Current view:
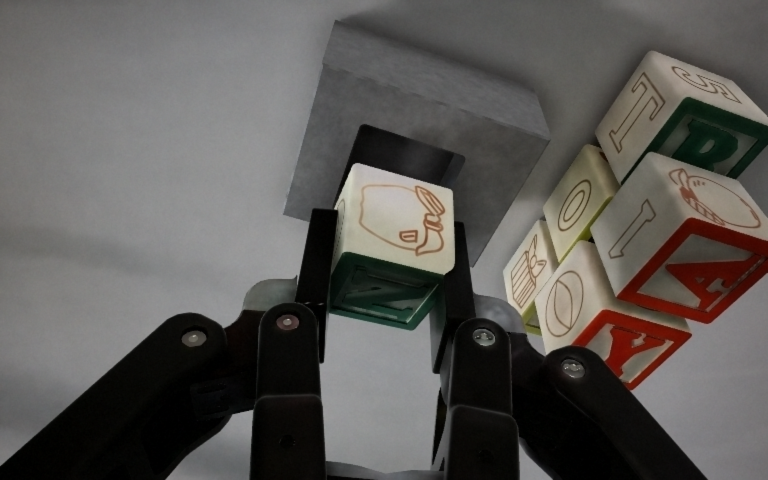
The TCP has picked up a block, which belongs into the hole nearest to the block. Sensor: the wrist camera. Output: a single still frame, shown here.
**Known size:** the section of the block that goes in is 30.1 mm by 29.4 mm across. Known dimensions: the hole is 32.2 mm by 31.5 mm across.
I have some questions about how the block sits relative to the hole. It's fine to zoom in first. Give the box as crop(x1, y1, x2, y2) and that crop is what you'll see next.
crop(310, 90, 560, 340)
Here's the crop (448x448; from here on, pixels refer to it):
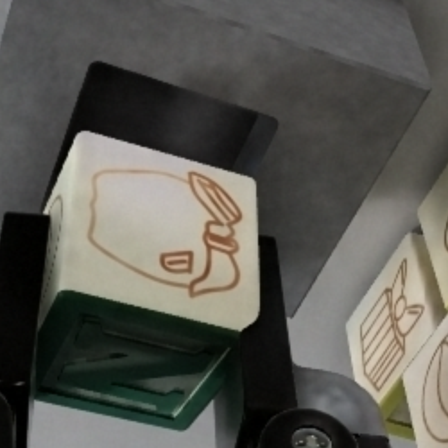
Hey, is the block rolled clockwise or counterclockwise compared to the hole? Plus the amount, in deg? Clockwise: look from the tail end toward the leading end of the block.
1 deg clockwise
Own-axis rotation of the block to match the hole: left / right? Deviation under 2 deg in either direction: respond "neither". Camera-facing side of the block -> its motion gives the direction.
neither
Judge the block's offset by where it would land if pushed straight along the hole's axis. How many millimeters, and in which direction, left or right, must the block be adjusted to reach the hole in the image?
2 mm, right
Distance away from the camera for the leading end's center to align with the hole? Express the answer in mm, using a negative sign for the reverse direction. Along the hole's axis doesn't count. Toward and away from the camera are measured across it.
-5
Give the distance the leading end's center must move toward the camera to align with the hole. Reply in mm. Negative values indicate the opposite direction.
5
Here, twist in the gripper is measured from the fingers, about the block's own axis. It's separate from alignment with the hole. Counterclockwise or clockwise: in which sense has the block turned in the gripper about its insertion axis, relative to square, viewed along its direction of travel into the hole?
Clockwise
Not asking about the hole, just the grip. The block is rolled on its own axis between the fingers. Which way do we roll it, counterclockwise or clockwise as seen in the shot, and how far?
Counterclockwise, 14°
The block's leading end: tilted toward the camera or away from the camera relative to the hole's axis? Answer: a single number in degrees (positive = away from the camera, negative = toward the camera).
-12
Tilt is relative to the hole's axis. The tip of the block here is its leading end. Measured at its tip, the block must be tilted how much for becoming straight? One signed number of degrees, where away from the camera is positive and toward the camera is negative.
+12°
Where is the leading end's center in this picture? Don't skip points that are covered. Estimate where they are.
(138, 210)
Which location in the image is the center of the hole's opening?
(154, 169)
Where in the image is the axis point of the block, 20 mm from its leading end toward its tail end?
(132, 310)
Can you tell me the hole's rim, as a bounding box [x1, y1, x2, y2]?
[37, 58, 282, 265]
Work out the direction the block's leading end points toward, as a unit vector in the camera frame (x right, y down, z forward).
[0.05, -0.80, 0.60]
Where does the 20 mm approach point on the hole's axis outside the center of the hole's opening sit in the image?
(150, 246)
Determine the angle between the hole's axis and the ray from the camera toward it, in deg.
35
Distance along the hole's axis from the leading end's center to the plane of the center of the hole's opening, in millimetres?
5 mm
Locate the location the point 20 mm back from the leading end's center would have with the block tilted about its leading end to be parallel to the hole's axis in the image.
(133, 292)
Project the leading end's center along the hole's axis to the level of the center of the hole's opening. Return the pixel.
(140, 191)
